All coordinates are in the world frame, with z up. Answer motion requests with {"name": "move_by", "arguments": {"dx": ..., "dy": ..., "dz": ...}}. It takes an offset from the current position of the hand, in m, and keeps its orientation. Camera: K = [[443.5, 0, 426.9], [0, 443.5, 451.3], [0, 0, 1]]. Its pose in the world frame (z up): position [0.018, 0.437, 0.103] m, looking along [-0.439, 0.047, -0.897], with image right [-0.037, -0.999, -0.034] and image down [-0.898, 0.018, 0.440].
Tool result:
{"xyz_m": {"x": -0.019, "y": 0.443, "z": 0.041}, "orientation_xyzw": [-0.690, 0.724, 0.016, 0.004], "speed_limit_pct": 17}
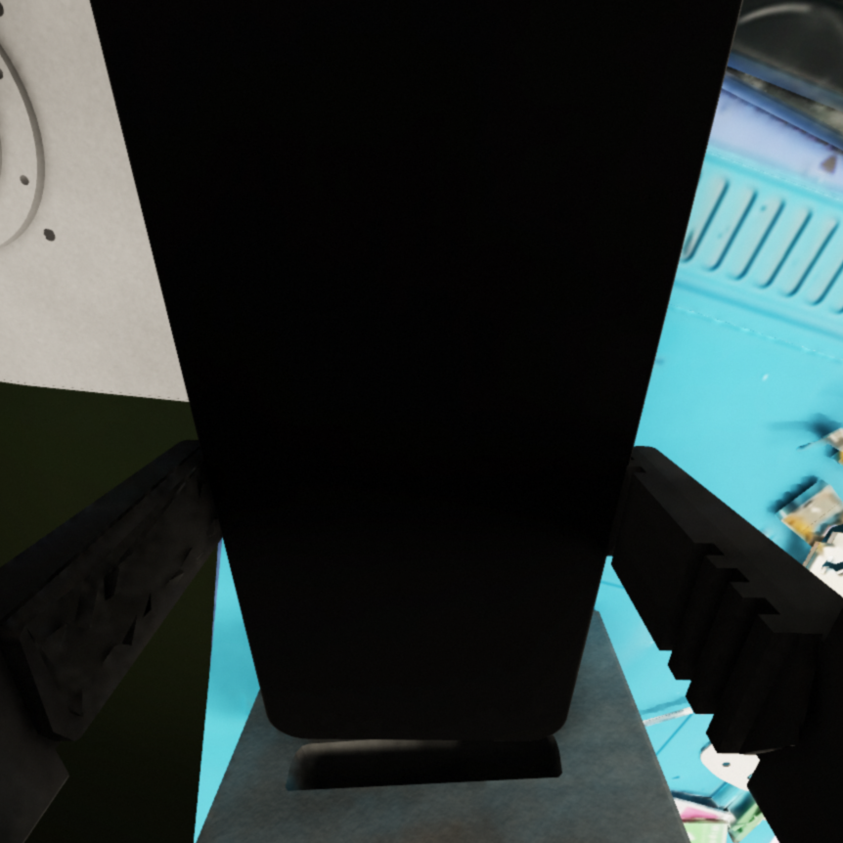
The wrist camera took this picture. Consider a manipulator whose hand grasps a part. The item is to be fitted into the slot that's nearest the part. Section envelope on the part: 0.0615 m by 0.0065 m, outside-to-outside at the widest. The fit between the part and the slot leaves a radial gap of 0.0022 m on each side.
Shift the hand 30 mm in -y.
{"name": "move_by", "arguments": {"dx": 0.000, "dy": -0.030, "dz": 0.000}}
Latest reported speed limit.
17%
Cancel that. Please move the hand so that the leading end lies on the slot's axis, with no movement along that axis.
{"name": "move_by", "arguments": {"dx": 0.000, "dy": 0.003, "dz": -0.004}}
